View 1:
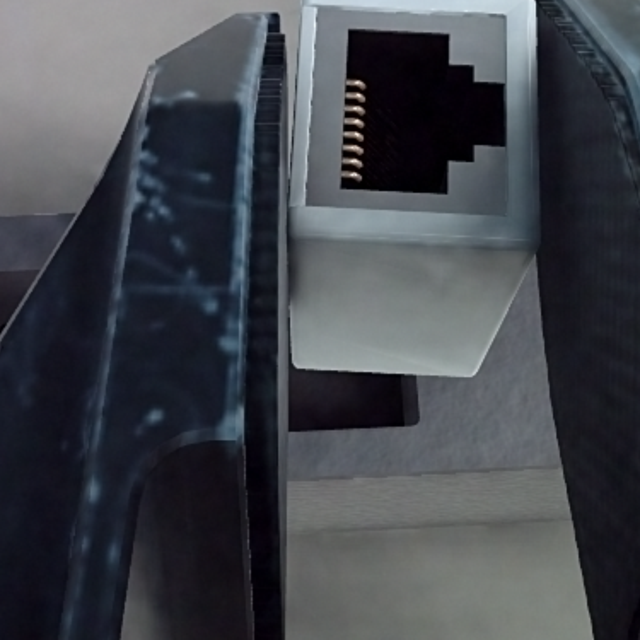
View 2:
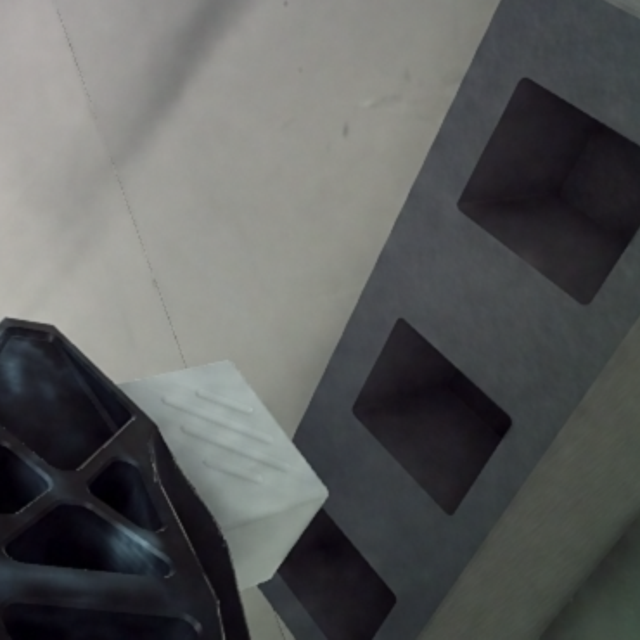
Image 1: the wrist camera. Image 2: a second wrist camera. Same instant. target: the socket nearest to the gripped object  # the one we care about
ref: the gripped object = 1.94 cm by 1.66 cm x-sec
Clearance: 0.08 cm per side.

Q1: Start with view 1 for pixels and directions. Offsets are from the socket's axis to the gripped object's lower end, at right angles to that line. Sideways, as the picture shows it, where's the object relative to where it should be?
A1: Too far right

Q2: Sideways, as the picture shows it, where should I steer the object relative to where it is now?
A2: Further left

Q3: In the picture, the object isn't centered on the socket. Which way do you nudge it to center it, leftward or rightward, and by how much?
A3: Leftward, 4.3 mm

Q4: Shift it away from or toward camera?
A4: Away

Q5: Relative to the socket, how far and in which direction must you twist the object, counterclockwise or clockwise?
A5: Twist it 6° counterclockwise.

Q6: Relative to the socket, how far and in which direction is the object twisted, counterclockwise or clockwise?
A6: It's twisted 6° clockwise.

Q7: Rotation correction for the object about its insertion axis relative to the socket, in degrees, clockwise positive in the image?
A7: -6
